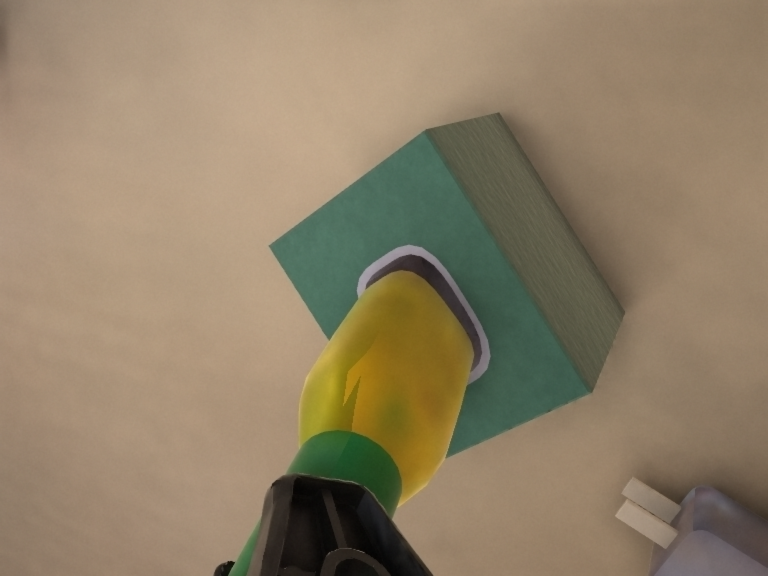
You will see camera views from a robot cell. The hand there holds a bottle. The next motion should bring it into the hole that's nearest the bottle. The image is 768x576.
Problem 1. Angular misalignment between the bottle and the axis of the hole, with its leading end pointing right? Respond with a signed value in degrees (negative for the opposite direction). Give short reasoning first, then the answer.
Leading end at (417, 327)
50 mm back along its center line: (358, 456)
If it were straight, that would be at (308, 421)
The difference has a component of 48.3 px right
At about 5.41 px/mm, that's 48.3 / 5.41 = 8.9 mm
Its back end leans asin(8.9 / 50) = 10° that way, so its leading end points left
=> -10
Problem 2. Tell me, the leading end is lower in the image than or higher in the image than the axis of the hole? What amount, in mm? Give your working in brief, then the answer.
Leading end at (417, 327), hole at (421, 322)
Gap along the axis ≈ 4.3 mm
Pushed straight in, it lands at (424, 321)
Its miss has a component of 1.6 px up in the image
Scale that way ≈ 4.04 px/mm
Offset = 1.6 / 4.04 = 0.4 mm
=> 0.4 mm higher
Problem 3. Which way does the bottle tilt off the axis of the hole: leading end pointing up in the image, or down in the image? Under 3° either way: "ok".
up
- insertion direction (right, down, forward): [0.41, -0.27, 0.87]
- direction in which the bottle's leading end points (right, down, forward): [0.24, -0.39, 0.89]
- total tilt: 12°
